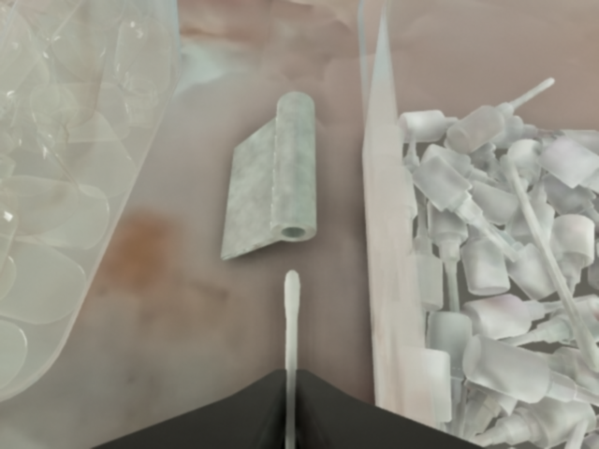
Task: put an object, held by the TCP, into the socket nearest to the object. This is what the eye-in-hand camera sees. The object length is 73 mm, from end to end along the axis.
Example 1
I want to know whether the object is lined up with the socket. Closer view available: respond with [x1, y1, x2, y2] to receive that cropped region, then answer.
[190, 190, 400, 400]
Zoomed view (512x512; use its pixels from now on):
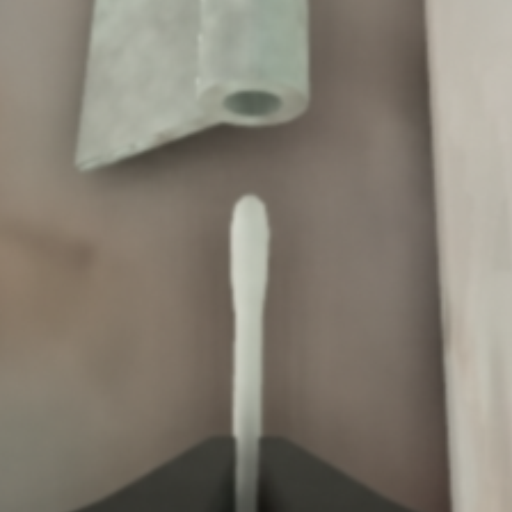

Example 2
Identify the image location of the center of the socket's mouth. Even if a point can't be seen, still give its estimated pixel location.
(252, 103)

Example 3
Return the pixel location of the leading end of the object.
(250, 196)

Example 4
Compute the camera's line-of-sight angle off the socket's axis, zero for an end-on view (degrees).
64.9°

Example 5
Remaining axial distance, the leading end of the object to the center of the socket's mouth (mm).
9.9 mm

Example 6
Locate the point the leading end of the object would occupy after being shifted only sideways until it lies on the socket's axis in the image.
(251, 186)

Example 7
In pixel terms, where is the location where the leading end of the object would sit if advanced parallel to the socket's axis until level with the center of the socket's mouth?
(251, 115)

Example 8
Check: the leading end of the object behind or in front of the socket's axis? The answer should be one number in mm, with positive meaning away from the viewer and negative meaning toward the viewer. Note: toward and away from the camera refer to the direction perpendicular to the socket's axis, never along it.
3.4

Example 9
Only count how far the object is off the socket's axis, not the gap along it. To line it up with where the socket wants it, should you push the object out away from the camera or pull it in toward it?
Pull in

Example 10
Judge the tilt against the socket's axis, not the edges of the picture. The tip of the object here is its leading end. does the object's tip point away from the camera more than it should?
no

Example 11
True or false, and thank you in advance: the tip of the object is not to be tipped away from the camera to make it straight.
False

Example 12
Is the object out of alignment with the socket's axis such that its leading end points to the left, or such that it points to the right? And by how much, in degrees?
left, 0.5°

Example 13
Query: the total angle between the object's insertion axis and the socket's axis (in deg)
7.7°
